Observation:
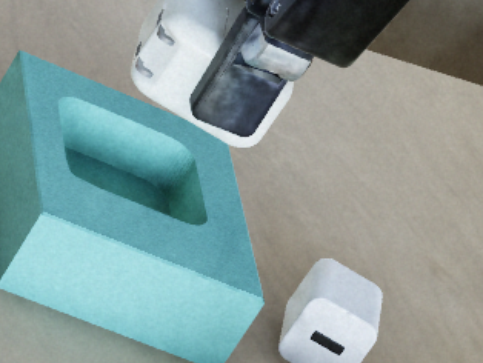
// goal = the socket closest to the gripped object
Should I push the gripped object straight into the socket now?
No. Swing the gripped object's top 2 degrees left, pivoting on its bottom. Turn it 13 degrees counterclockwise, as seen from its top. Shift the gripped object 5 mm left and 6 mm towards the camera. Then guide it straight in.
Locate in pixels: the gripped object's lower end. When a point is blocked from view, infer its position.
(191, 94)
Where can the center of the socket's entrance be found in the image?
(132, 160)
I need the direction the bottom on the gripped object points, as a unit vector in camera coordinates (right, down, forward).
[-0.54, 0.73, 0.42]
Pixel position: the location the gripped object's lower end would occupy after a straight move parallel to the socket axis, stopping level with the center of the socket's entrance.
(149, 161)
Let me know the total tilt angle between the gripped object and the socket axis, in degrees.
2 degrees
